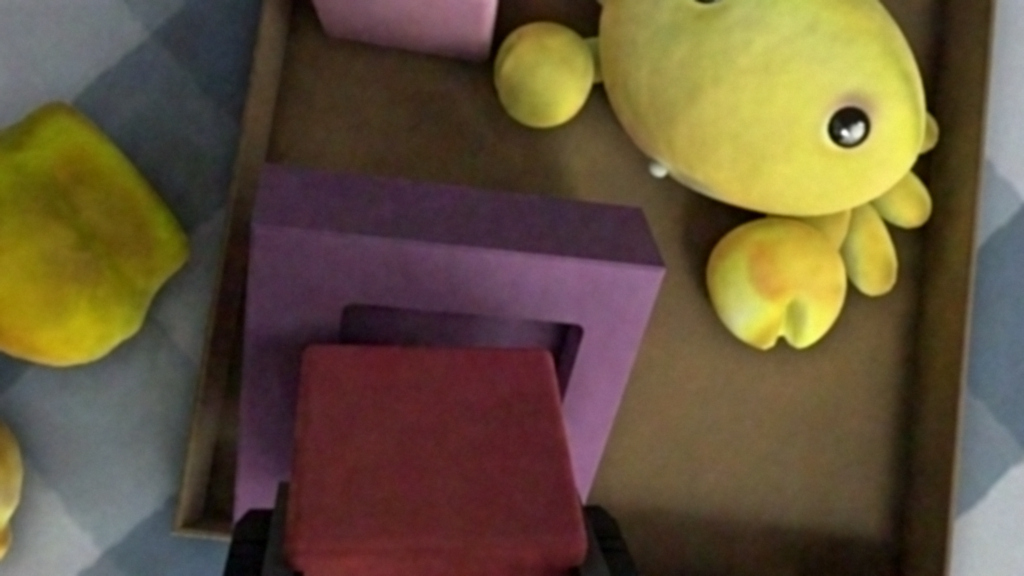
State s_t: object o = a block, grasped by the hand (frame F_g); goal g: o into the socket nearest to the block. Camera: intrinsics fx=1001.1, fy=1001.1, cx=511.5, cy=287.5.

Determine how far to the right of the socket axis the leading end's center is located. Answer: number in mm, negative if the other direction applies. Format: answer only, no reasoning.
-5.7

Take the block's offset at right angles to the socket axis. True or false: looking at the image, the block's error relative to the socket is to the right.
False

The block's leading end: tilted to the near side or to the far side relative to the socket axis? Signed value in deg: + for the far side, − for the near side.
-1.9

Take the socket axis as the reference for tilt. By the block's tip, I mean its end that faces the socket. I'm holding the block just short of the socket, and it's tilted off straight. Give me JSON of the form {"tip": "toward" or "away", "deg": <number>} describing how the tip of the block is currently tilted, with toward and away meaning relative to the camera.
{"tip": "toward", "deg": 1.9}

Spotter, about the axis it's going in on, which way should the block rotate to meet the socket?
Clockwise

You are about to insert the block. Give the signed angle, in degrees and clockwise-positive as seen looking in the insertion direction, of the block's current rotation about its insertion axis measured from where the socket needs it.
-5.2°

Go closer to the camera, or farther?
Closer.

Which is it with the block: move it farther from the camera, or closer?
Move it closer to the camera, 0.9 mm.

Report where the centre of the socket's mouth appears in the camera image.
(447, 406)

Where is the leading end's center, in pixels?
(422, 430)

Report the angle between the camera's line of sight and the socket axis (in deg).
42.8°

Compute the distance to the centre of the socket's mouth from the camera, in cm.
22.3 cm

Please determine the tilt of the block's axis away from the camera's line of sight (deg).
45.9°

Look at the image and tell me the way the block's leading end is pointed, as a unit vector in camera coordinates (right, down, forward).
[-0.10, -0.61, 0.78]

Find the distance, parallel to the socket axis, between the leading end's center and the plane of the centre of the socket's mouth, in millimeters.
5.9 mm

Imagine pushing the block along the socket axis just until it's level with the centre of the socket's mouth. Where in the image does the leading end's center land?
(421, 411)

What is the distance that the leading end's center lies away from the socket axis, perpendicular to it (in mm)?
5.8 mm
